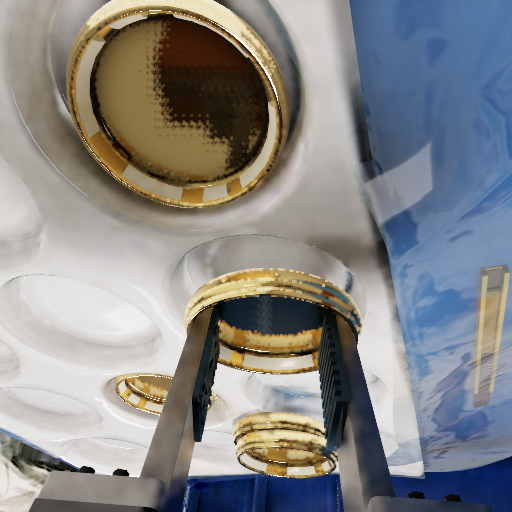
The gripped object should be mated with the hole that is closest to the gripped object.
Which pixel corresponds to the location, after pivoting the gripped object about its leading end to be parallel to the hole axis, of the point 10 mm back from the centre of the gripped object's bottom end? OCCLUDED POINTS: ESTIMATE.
[270, 337]
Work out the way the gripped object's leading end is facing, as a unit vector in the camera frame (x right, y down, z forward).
[0.06, -0.78, 0.62]
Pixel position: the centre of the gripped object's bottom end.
[272, 315]
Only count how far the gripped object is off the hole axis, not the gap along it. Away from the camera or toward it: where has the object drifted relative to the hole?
Toward it
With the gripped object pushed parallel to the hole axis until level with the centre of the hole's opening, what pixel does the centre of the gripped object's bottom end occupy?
[274, 294]
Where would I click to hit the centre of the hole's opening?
[264, 307]
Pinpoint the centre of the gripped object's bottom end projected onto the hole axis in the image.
[262, 328]
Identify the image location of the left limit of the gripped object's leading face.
[189, 310]
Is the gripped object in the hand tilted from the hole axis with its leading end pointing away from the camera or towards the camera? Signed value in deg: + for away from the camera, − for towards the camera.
-4
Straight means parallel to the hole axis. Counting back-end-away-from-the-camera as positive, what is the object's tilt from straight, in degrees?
4 degrees
